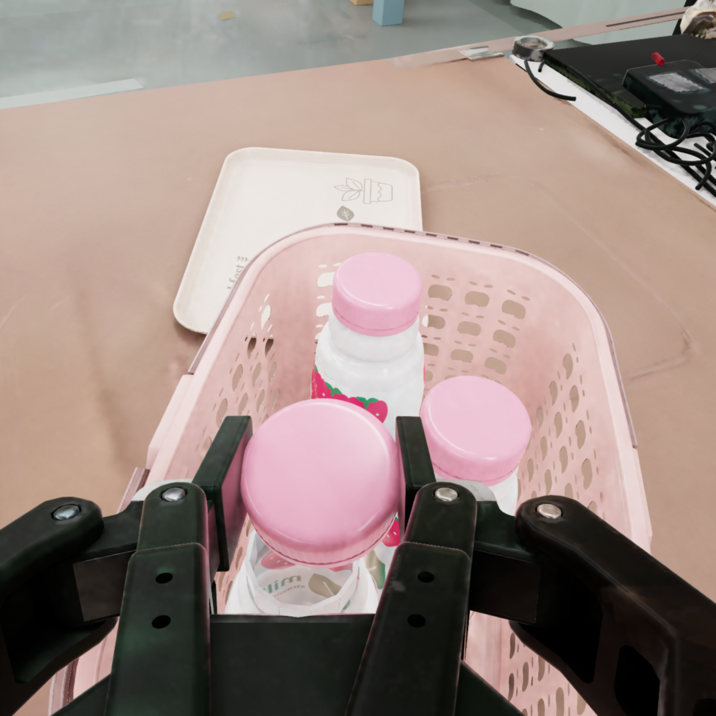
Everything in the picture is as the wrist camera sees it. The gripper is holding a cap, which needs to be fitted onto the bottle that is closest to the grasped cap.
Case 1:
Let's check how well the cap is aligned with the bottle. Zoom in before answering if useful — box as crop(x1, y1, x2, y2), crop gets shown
crop(150, 366, 500, 716)
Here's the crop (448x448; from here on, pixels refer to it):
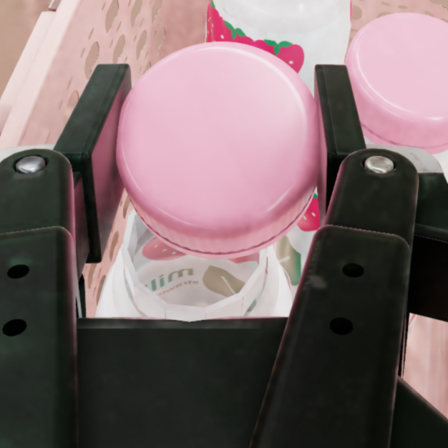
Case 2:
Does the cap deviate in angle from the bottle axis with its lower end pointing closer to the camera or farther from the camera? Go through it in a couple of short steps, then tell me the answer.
Lower end at [222, 159]
10 mm back along its center line: [219, 140]
If it were straight, that would be at [223, 132]
The difference has a component of 7.5 px closer to the camera
At about 4.4 px/mm, that's 7.5 / 4.4 = 1.7 mm
Its rear end leans asin(1.7 / 10) = 10° that way, so its lower end points farther from the camera
Final answer: farther
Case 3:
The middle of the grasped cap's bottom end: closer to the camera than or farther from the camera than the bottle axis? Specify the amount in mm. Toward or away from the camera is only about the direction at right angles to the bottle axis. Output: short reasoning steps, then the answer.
Lower end at [222, 159], bottle at [196, 239]
Gap along the axis ≈ 31.9 mm
Pushed straight on, it lands at [219, 229]
Its miss has a component of 9.5 px farther from the camera
Scale that way ≈ 4.03 px/mm
Offset = 9.5 / 4.03 = 2.4 mm
Final answer: farther, 2.4 mm
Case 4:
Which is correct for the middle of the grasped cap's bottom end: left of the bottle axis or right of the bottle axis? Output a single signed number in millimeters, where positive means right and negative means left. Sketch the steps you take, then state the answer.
Lower end at [222, 159], bottle at [196, 239]
Gap along the axis ≈ 31.9 mm
Pushed straight on, it lands at [219, 229]
Its miss has a component of 23.5 px right
Scale that way ≈ 4.27 px/mm
Offset = 23.5 / 4.27 = 5.5 mm
Final answer: 5.5
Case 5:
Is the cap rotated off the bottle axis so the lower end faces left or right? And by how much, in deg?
right, 4°
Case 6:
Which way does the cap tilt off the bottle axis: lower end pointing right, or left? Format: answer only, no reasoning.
right
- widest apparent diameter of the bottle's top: 149 px
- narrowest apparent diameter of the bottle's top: 138 px
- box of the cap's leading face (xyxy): [124, 72, 318, 258]
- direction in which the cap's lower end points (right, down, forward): [0.00, 0.54, 0.84]
